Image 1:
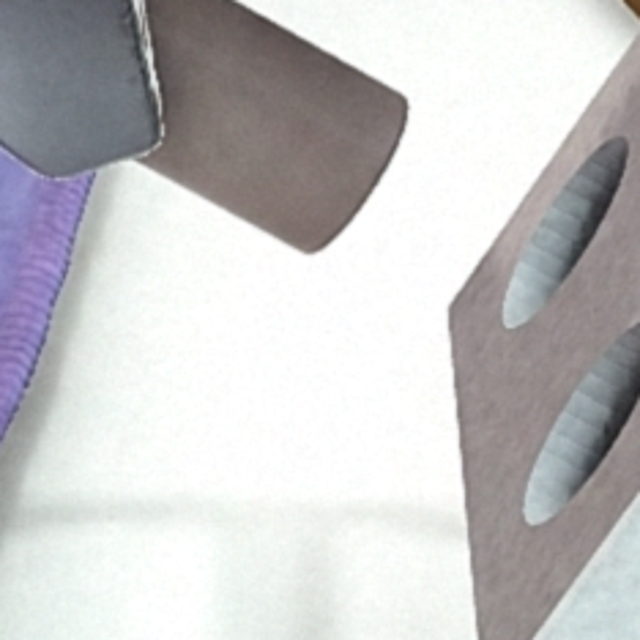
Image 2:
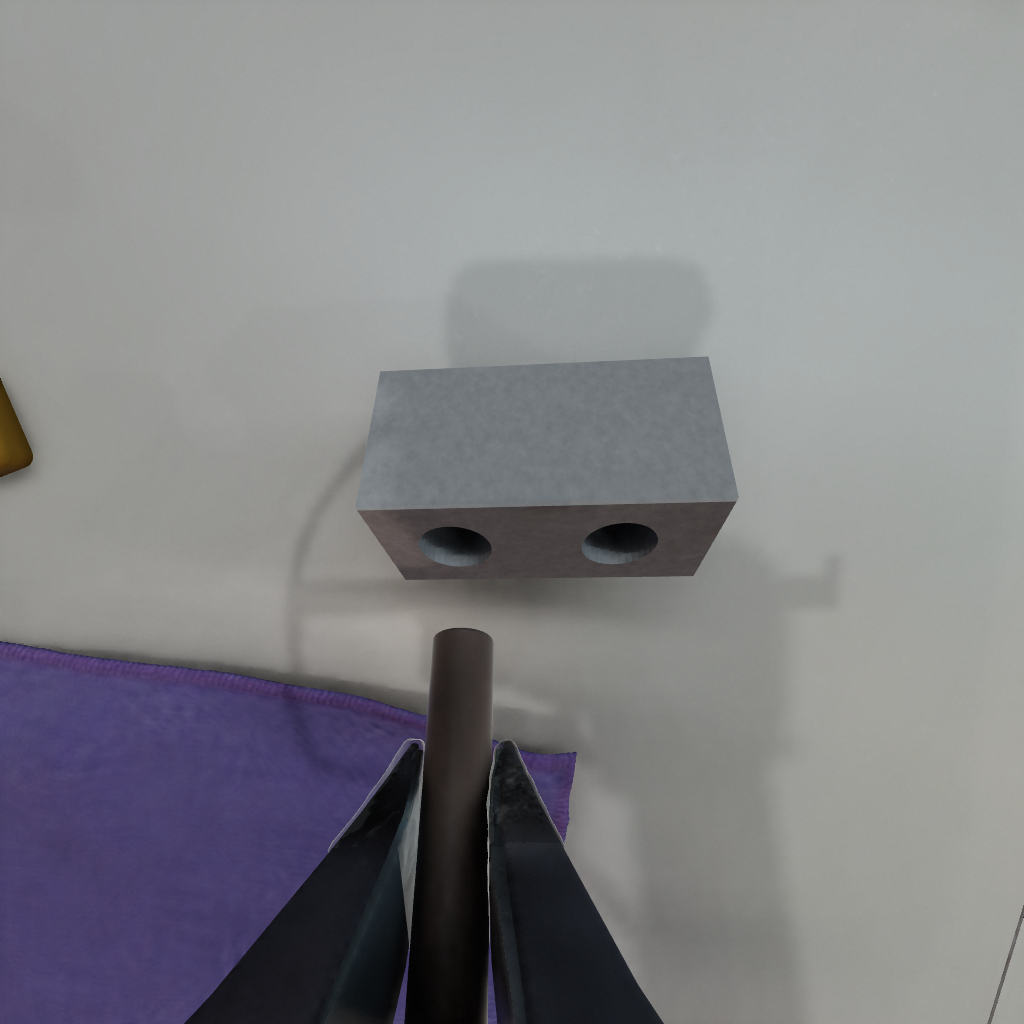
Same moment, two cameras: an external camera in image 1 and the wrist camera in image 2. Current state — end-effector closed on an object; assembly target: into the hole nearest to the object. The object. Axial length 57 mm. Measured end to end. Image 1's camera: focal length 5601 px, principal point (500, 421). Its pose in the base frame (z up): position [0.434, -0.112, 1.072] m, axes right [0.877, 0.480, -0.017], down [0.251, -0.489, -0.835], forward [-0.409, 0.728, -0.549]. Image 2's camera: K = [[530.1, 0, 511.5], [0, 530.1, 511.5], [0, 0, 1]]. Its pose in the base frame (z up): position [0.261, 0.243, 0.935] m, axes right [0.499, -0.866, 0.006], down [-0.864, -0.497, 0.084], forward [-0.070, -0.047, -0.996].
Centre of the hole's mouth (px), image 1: (564, 232)
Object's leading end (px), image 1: (359, 178)
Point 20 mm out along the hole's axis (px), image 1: (363, 122)
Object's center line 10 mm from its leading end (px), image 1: (258, 122)
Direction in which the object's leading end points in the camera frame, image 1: [0.84, 0.45, 0.32]
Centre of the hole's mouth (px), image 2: (455, 548)
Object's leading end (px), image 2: (463, 638)
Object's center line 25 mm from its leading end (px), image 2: (457, 779)
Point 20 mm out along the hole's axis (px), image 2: (448, 643)
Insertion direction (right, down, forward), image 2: [0.02, -0.88, 0.48]
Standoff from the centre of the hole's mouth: 18.2 mm
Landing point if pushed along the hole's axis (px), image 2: (468, 555)
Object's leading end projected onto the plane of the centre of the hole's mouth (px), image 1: (542, 277)
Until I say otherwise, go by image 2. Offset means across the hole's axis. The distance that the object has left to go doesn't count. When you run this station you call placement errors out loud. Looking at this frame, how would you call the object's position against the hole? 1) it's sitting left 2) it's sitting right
2
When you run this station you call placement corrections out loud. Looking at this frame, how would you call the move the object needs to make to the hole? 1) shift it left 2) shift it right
1
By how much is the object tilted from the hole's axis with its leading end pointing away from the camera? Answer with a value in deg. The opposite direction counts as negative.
1
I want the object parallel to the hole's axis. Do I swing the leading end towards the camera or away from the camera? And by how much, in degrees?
1 degree towards
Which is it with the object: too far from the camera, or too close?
Too far from the camera, 3.2 mm.
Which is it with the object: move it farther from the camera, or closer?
Move it closer to the camera, 3.2 mm.
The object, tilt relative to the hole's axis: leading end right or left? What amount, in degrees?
1 degree left
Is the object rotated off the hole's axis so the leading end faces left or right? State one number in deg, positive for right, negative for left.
-1
